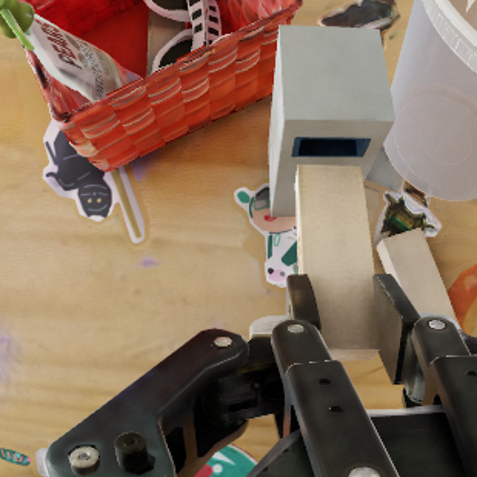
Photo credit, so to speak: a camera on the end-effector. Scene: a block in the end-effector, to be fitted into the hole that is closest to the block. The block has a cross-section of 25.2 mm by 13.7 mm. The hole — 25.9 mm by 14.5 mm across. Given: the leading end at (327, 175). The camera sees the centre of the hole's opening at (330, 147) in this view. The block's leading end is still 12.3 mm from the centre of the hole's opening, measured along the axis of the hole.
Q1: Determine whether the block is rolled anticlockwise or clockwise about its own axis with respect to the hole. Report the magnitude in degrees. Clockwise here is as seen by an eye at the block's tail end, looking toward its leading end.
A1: 0°
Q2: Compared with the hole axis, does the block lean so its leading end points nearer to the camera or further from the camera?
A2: Further
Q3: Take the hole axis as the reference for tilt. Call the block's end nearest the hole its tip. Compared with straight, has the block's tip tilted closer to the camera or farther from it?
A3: Farther from the camera.
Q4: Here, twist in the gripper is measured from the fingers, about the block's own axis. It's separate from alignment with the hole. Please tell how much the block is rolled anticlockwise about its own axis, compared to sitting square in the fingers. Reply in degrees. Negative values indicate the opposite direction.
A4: 0
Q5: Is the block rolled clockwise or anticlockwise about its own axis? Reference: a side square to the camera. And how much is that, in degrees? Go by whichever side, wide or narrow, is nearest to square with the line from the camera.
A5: Clockwise, 10°
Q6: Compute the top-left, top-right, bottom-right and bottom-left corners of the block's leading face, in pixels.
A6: (297, 163), (361, 165), (355, 186), (294, 184)
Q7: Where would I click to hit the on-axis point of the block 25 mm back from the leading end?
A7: (331, 228)
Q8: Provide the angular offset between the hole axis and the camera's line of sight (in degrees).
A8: 62°
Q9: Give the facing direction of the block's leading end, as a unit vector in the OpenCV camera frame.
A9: [-0.01, -0.87, 0.50]
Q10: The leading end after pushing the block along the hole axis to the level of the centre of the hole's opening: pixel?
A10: (325, 148)
